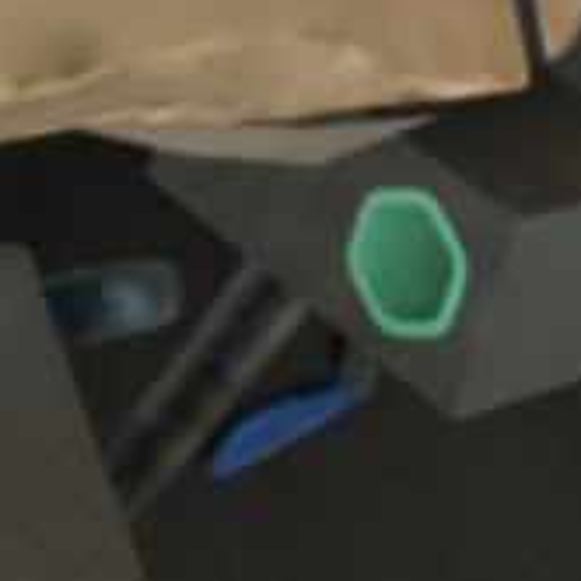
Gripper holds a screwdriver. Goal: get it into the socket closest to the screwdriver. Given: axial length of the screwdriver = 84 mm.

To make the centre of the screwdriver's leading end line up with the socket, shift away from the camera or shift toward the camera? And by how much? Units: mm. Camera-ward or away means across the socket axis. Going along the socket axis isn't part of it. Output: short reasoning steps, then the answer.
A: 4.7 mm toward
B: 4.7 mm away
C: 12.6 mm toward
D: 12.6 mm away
Leading end at (166, 289), socket at (405, 262)
Gap along the axis ≈ 31.6 mm
Pushed straight in, it lands at (440, 229)
Its miss has a component of 41.2 px toward the camera
Scale that way ≈ 8.75 px/mm
Offset = 41.2 / 8.75 = 4.7 mm
=> B

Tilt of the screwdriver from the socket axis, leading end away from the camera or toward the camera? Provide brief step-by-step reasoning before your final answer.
Leading end at (166, 289)
10 mm back along its center line: (71, 309)
If it were straight, that would be at (61, 312)
The difference has a component of 10.2 px toward the camera
At about 9.19 px/mm, that's 10.2 / 9.19 = 1.1 mm
Its rear end leans asin(1.1 / 10) = 6° that way, so its leading end points away from the camera
=> away

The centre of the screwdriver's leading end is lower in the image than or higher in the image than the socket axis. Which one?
higher
